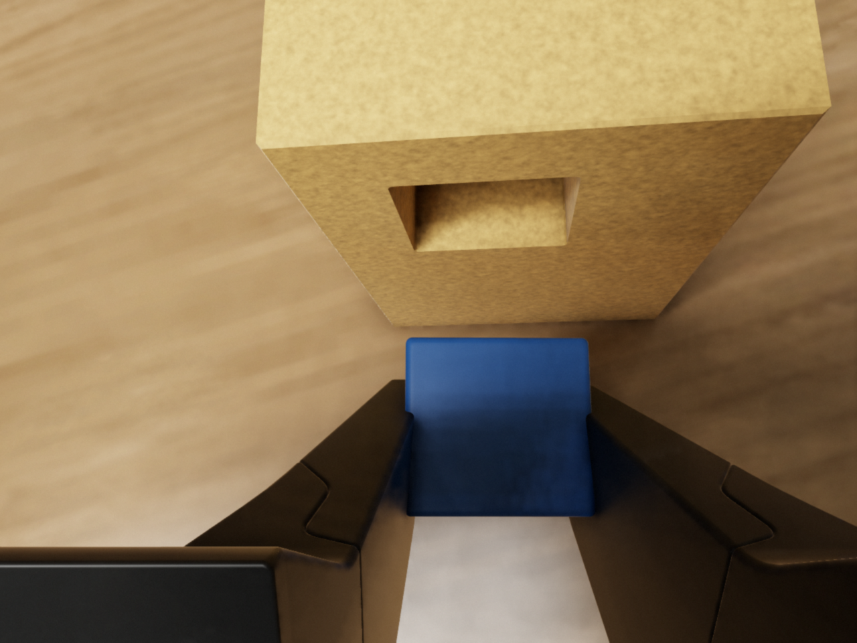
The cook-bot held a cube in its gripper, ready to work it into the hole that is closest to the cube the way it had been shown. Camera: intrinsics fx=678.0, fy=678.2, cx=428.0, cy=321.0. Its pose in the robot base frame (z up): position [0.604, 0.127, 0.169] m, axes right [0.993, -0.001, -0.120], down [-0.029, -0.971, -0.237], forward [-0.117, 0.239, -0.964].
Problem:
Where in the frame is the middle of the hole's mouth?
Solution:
[486, 219]

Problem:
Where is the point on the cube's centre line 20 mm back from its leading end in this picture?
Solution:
[490, 482]

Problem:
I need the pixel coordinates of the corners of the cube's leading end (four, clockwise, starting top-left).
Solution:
[405, 336], [589, 336], [553, 363], [409, 362]

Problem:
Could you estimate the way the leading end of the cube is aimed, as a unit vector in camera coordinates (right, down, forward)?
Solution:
[0.00, -0.98, 0.20]

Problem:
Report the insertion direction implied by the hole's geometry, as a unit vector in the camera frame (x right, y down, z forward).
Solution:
[0.00, -0.97, 0.24]

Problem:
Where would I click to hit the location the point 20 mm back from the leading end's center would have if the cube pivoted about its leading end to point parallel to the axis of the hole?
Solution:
[491, 482]

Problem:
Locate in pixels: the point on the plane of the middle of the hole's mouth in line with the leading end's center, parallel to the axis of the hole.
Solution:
[486, 233]

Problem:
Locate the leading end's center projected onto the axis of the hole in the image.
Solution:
[489, 343]

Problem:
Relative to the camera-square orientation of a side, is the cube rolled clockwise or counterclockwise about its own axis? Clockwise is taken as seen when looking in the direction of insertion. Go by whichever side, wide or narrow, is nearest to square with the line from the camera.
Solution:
Clockwise

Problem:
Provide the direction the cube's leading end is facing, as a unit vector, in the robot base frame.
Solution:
[0.01, 1.00, 0.04]

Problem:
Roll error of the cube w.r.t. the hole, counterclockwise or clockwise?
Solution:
Clockwise

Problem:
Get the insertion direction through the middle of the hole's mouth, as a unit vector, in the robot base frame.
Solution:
[0.00, 1.00, 0.00]

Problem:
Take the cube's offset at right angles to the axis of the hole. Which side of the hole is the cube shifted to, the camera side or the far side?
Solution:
The far side, 6.1 mm.

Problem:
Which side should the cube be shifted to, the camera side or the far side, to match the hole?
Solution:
The camera side, 6.1 mm.

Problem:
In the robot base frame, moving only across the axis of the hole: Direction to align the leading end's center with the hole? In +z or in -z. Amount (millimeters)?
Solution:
+z, 6.1 mm

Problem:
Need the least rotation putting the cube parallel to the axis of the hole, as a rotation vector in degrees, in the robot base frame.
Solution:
[-2, 0, 0]

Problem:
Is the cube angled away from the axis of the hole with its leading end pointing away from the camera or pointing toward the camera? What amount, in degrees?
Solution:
Toward, 2°
